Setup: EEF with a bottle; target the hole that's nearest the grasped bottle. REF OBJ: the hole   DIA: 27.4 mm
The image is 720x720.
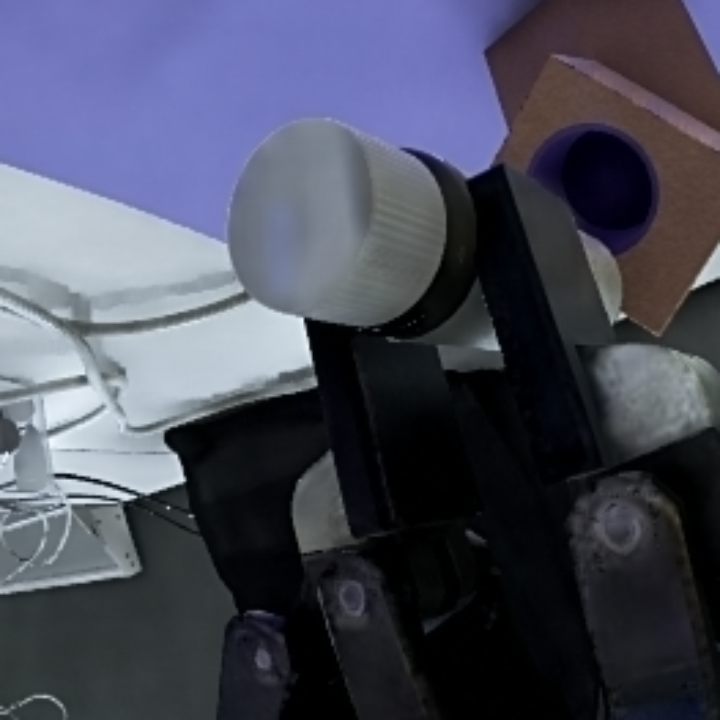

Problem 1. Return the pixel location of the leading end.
(567,293)
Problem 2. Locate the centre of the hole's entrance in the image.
(590,192)
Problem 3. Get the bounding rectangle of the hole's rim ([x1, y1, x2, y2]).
[531, 130, 652, 252]
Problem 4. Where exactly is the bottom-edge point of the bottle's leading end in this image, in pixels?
(558,353)
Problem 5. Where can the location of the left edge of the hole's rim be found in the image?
(531,189)
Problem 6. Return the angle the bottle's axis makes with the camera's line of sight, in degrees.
22°
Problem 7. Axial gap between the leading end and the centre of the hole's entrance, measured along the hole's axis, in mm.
Unclear when looking along the axis: probably 13 to 30 mm. A side view would settle it.
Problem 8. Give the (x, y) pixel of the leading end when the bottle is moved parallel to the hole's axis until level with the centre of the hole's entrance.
(594,265)
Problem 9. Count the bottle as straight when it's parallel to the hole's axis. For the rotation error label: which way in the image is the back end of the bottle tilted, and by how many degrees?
Left, 8°
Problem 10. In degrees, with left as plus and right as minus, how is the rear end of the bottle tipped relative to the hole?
+8°
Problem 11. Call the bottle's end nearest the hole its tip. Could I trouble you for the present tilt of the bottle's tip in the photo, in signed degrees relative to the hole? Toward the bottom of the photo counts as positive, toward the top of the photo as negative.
+21°
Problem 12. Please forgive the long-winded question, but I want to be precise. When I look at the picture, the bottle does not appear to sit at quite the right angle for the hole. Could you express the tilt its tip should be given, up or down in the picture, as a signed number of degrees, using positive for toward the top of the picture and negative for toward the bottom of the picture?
+21°
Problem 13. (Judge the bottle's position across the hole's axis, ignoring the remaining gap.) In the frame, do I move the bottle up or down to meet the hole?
up
